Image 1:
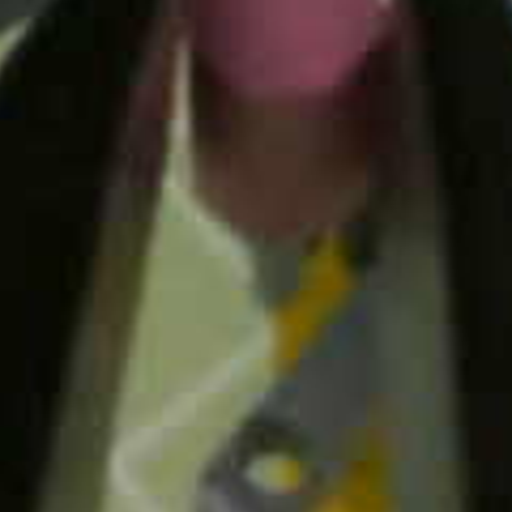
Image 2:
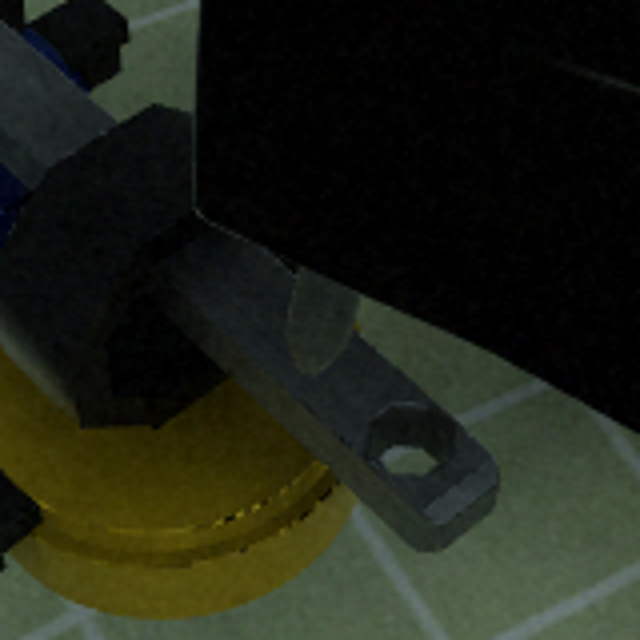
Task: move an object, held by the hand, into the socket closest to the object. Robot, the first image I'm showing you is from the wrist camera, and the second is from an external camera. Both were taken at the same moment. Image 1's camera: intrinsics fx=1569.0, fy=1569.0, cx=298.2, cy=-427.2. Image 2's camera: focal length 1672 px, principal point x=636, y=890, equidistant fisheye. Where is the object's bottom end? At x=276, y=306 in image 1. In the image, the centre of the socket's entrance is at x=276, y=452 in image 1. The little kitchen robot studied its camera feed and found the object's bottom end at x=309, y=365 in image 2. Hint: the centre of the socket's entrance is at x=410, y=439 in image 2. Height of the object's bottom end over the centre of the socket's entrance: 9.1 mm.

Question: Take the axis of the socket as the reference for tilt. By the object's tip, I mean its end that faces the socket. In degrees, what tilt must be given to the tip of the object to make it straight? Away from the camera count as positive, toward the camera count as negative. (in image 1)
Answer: -7°
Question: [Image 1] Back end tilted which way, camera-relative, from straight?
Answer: Toward the camera.
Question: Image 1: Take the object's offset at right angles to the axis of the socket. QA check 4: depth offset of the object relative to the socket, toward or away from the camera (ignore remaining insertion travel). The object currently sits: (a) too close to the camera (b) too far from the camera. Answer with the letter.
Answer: b
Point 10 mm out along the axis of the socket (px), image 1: x=278, y=392
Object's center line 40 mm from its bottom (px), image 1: x=282, y=64
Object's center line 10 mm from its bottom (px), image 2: x=327, y=295
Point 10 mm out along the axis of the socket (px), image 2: x=418, y=374
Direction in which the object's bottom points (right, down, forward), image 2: [-0.30, 0.28, 0.91]
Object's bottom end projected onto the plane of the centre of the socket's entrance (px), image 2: x=308, y=425
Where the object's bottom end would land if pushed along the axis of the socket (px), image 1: x=275, y=361
